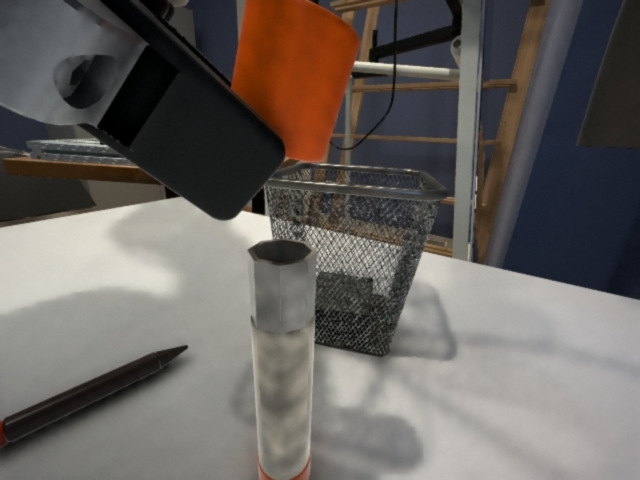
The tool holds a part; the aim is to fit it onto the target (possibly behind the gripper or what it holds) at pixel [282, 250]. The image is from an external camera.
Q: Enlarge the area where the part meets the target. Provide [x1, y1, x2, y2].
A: [90, 0, 420, 330]
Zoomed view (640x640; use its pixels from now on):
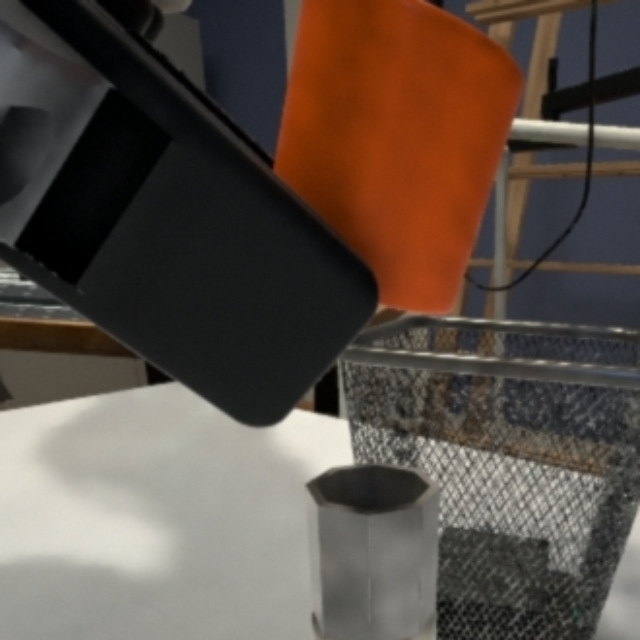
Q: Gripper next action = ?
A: Tilt the part's upper end 14.8 degrees left and 5.9 degrees to the far side, pivoting on its leading end. Shift the part 2 mm right. Then slide it straight on.
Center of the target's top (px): (373, 485)
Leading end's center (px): (359, 283)
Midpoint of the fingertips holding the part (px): (332, 328)
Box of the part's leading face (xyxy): [259, 251, 450, 317]
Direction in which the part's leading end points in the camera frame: [-0.31, 0.87, 0.39]
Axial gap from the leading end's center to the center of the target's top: 27 mm
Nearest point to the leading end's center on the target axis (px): (373, 284)
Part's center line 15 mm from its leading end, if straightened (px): (358, 147)
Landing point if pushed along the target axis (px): (361, 484)
